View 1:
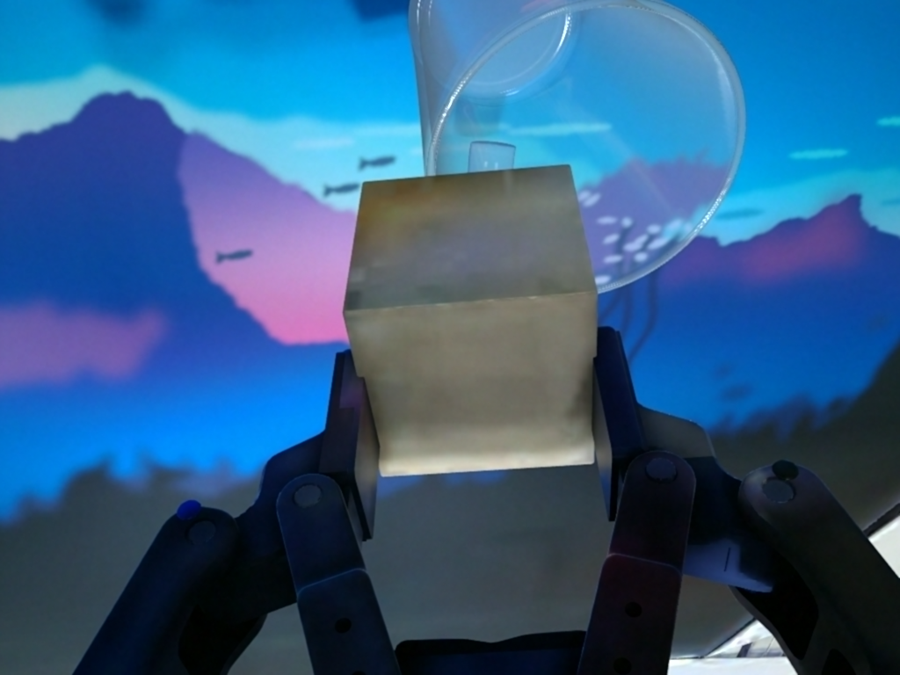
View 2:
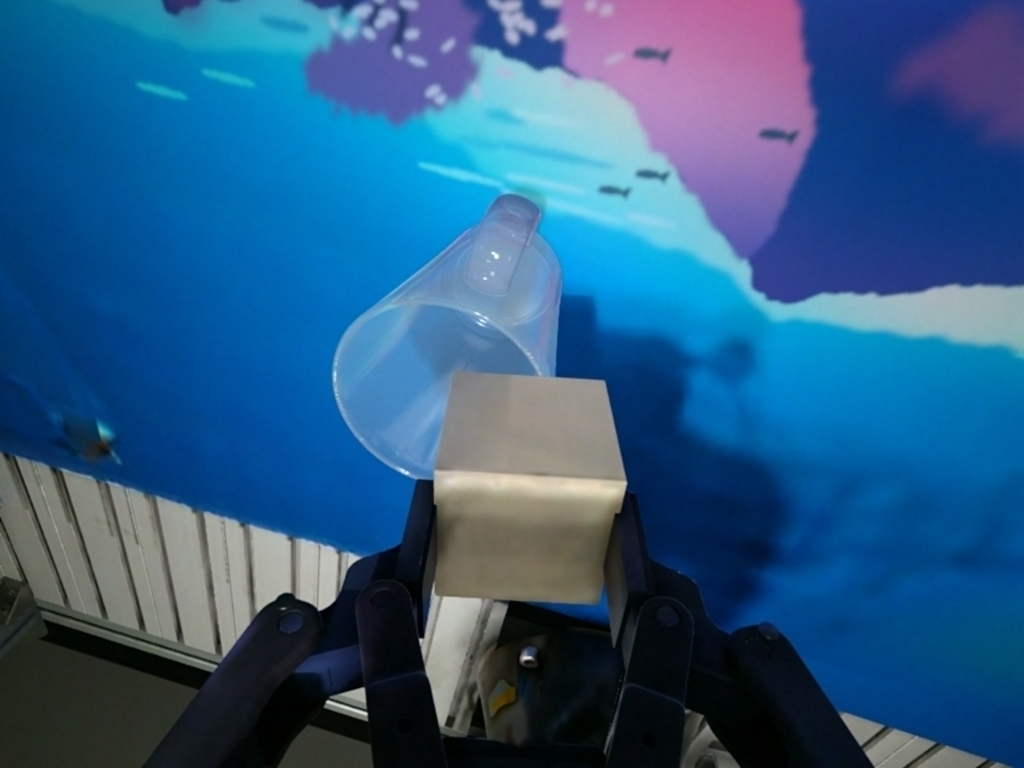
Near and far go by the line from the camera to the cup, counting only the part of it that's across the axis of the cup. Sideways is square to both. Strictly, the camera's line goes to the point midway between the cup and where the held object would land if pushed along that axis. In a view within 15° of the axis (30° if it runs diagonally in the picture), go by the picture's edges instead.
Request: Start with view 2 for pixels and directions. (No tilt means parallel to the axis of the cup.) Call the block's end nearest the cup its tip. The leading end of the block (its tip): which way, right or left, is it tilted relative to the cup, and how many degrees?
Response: Left, 9°
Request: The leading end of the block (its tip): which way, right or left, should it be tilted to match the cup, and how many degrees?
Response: Right, 9°
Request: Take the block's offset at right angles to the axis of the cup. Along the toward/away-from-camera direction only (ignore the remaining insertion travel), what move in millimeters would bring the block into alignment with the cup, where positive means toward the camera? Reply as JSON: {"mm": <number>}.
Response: {"mm": -17.9}
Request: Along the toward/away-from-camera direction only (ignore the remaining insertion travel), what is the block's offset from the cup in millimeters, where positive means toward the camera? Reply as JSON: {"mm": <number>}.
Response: {"mm": 17.9}
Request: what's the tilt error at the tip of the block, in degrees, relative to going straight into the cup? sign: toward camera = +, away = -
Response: -3°
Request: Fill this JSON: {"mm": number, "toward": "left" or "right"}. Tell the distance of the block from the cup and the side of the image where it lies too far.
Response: {"mm": 33.6, "toward": "right"}
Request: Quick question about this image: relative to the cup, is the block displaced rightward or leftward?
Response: It's displaced rightward.
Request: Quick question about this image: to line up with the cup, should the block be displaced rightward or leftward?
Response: It should be displaced leftward.
